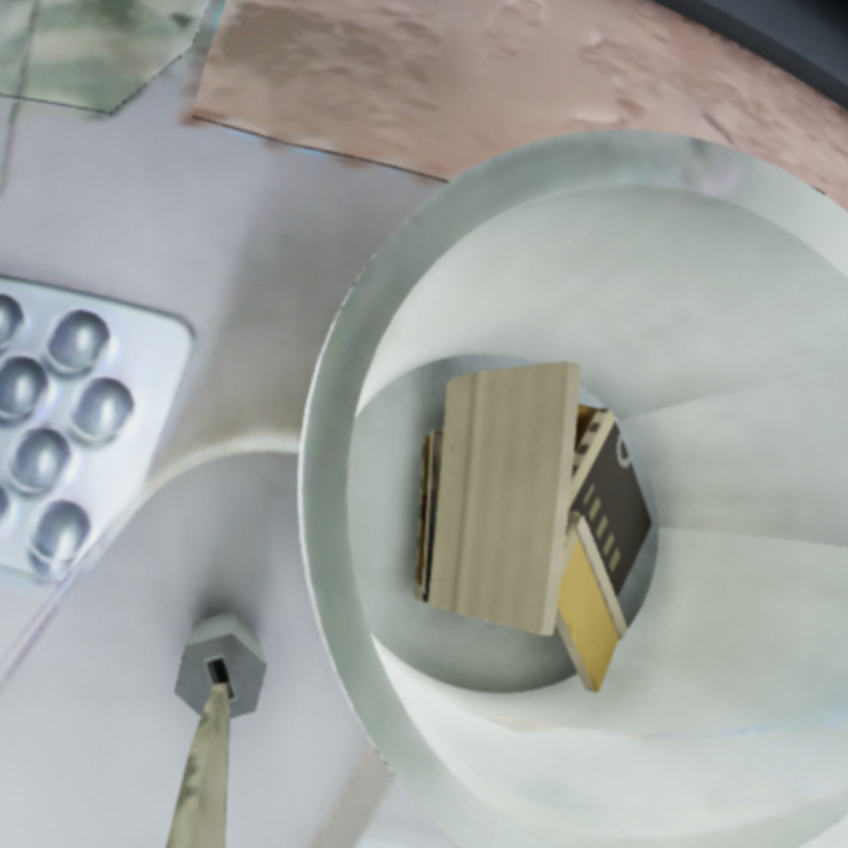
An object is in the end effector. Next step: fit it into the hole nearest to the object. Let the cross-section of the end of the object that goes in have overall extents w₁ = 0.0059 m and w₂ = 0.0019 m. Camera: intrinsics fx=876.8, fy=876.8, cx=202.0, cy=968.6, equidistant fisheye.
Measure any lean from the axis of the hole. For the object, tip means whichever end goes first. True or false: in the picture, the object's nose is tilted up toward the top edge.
True

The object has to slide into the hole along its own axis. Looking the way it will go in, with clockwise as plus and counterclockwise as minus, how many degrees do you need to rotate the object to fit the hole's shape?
-5.3°

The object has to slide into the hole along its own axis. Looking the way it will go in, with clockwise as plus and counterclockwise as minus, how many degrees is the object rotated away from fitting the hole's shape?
+5.3°
